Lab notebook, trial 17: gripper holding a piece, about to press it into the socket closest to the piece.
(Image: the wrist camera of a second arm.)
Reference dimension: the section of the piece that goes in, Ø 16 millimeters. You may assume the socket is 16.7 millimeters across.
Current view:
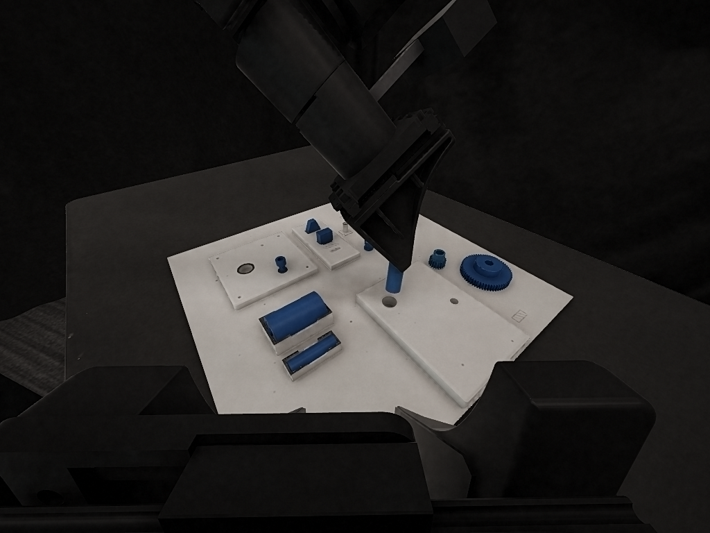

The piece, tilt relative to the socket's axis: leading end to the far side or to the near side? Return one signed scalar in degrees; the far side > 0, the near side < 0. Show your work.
If it were straight, the piece would be seen about 45° from end-on
It's seen about 61° from end-on
Its upper end leans 61 - 45 = 16° to the far side, so its leading end points to the near side
Answer: -16
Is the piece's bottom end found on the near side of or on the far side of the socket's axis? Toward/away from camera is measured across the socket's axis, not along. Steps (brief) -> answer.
Leading end at (392, 289), socket at (389, 301)
Gap along the axis ≈ 24.4 mm
Pushed straight in, it lands at (390, 305)
Its miss has a component of 3.2 px to the near side
Scale that way ≈ 0.67 px/mm
Offset = 3.2 / 0.67 = 4.8 mm
Answer: near side
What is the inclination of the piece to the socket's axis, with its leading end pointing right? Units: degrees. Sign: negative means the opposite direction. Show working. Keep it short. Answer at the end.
Leading end at (392, 289)
20 mm back along its center line: (395, 272)
If it were straight, that would be at (394, 275)
The difference has a component of 0.4 px right
At about 1.0 px/mm, that's 0.4 / 1.0 = 0.4 mm
Its upper end leans asin(0.4 / 20) = 1° that way, so its leading end points left
Answer: -1
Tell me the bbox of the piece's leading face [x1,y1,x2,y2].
[385, 286, 400, 293]
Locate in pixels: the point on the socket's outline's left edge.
(382, 300)
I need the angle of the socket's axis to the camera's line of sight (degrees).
42
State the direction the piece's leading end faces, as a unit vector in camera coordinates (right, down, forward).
[-0.07, 0.90, 0.42]
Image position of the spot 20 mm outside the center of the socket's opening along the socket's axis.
(391, 289)
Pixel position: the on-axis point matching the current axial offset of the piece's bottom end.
(391, 286)
